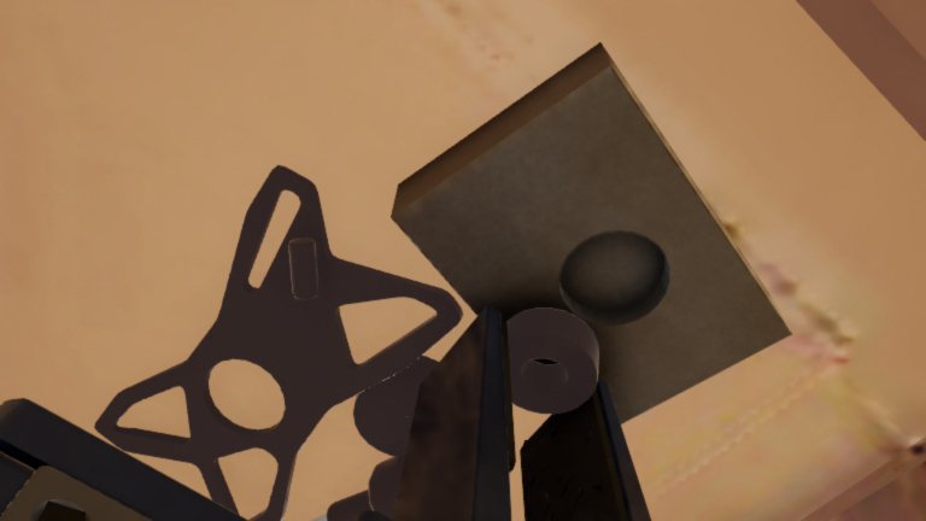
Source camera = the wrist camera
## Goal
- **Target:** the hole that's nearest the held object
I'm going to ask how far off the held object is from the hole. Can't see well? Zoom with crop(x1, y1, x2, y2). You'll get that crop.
crop(410, 71, 860, 521)
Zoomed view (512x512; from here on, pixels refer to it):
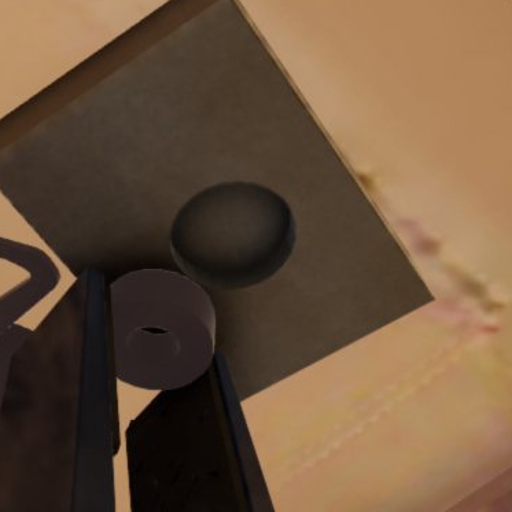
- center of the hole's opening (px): [232, 237]
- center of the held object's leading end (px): [156, 313]
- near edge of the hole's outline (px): [224, 182]
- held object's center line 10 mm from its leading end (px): [152, 348]
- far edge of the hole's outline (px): [240, 288]
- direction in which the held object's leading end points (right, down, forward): [0.16, -0.57, 0.81]
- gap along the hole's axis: 3.4 mm
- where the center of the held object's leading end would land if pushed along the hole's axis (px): [155, 303]
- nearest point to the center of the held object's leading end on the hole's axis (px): [234, 246]
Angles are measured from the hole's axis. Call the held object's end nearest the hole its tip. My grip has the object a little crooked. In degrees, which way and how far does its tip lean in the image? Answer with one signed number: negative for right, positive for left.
-9°
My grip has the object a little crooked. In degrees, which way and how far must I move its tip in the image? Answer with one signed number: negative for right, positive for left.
9°
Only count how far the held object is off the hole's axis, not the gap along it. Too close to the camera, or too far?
Too far.
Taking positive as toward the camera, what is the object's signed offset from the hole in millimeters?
-12.5 mm
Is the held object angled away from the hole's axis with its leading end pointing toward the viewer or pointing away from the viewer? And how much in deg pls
4° toward
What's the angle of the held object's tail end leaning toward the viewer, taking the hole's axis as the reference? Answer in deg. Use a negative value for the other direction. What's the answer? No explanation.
-4
